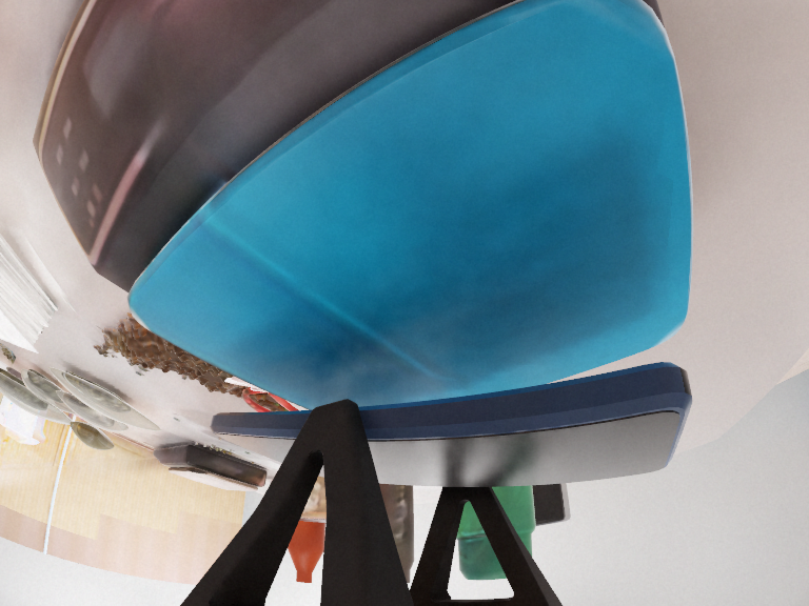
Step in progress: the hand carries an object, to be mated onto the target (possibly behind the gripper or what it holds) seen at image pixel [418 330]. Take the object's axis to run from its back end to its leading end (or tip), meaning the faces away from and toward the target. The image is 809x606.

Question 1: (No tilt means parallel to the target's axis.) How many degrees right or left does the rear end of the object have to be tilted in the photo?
8° right.

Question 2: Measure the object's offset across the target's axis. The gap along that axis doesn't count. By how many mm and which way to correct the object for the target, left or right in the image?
1.6 mm right

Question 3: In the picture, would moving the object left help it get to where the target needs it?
No

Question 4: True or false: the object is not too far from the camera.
False

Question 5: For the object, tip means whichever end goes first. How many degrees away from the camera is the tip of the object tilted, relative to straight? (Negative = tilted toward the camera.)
-2°

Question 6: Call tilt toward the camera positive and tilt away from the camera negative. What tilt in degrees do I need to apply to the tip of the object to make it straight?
-2°
